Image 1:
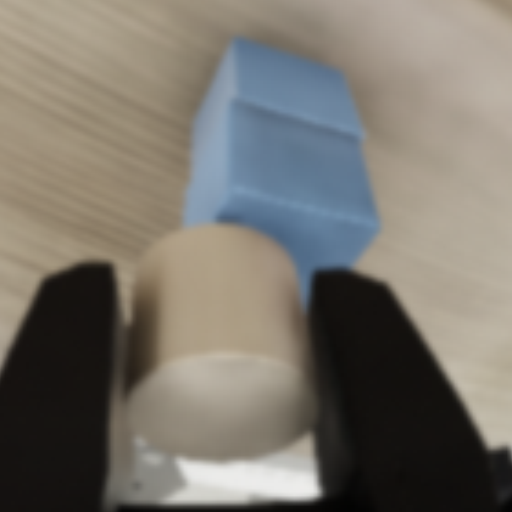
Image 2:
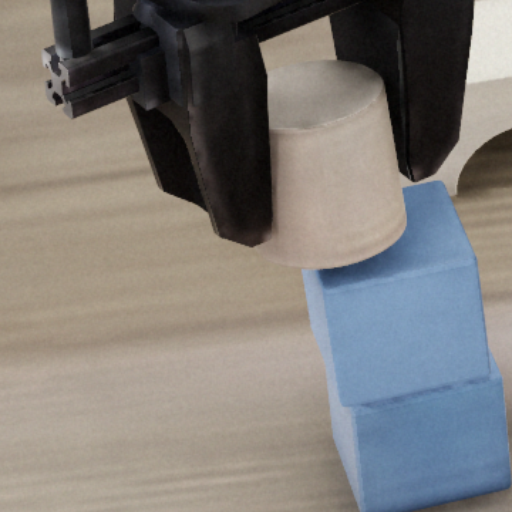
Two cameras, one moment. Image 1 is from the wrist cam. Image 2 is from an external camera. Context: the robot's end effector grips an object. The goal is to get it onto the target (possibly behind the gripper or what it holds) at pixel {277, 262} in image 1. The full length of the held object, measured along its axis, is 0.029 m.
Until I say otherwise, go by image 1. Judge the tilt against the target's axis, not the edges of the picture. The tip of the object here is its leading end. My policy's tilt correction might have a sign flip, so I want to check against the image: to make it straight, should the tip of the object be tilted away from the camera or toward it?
The tip should be tilted toward the camera.

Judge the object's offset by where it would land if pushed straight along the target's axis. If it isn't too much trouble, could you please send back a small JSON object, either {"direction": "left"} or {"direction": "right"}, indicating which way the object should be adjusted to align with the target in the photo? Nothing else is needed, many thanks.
{"direction": "right"}

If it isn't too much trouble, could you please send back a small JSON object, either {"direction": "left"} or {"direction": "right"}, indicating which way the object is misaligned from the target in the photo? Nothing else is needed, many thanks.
{"direction": "left"}

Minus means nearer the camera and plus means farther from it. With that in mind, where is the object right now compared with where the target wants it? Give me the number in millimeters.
-0.6 mm

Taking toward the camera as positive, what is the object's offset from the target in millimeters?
0.6 mm

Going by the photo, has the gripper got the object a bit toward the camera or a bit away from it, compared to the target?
A bit toward the camera, 0.6 mm.

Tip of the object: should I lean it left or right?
Right.
